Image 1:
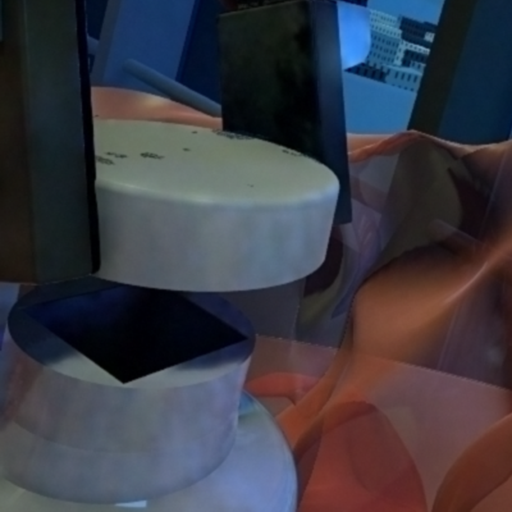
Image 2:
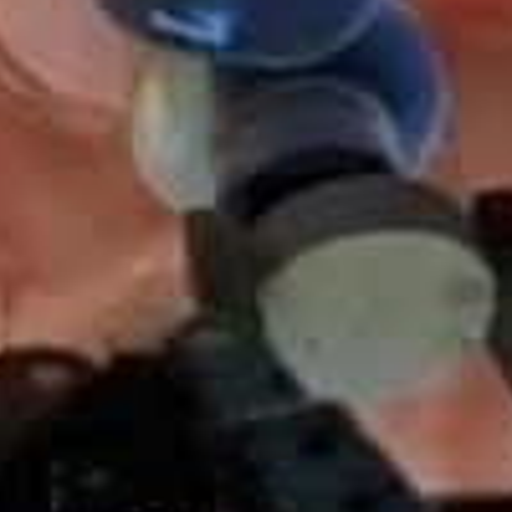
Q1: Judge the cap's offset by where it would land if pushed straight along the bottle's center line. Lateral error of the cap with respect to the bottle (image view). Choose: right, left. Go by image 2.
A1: Right
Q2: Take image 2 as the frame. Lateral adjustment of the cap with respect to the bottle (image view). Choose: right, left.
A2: Left
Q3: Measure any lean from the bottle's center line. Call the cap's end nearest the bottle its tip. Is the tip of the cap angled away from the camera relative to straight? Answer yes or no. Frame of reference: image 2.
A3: yes
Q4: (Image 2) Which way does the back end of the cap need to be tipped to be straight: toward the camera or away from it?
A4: The back end needs to be tipped away from the camera.
